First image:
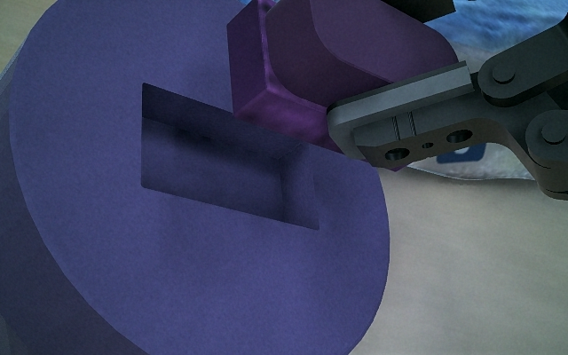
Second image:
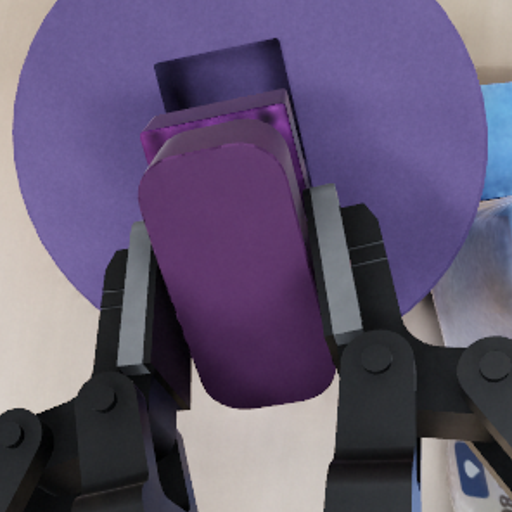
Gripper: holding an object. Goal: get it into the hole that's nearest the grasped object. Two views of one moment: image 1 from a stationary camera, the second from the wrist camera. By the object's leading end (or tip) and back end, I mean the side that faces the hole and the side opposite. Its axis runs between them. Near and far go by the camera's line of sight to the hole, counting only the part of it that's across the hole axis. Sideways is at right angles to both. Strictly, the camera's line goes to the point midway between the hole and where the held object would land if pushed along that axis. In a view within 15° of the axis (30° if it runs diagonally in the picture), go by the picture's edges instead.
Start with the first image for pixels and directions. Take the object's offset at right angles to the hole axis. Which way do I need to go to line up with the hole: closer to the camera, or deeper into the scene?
Closer to the camera.

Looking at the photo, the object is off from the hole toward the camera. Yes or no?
No
